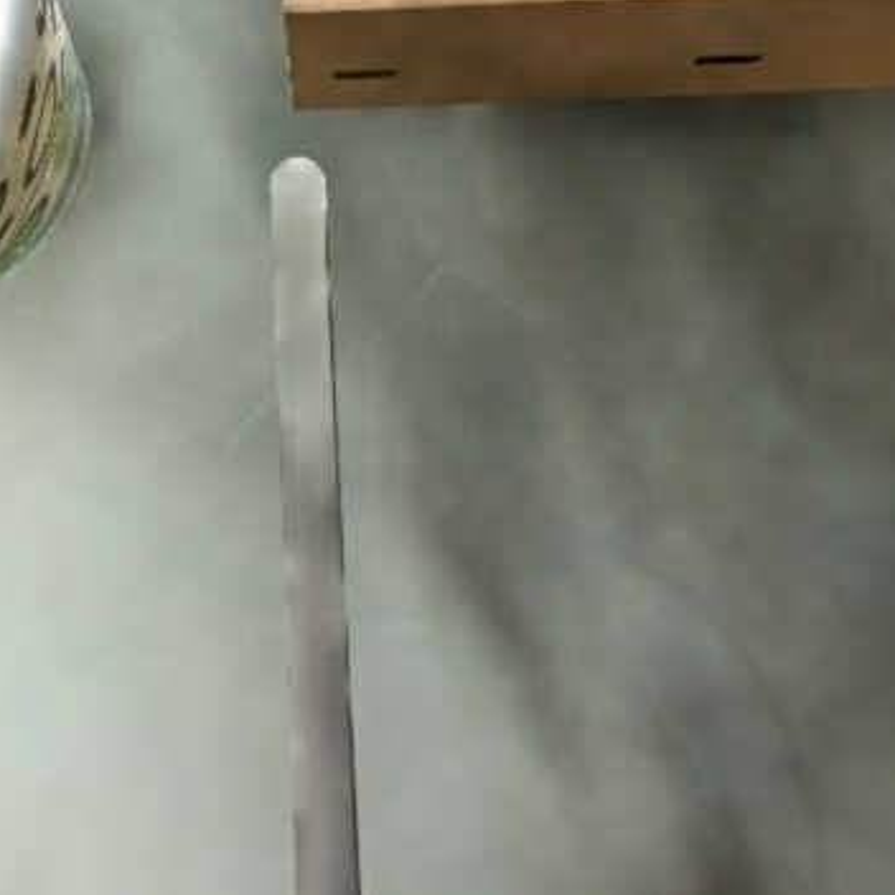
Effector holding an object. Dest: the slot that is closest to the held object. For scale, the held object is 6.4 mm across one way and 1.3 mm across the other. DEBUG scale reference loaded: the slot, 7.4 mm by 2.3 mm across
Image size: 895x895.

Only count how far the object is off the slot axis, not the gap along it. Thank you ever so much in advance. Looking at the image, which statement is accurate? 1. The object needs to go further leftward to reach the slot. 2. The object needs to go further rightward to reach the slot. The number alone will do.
2

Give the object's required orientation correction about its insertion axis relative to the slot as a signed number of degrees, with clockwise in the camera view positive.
16°
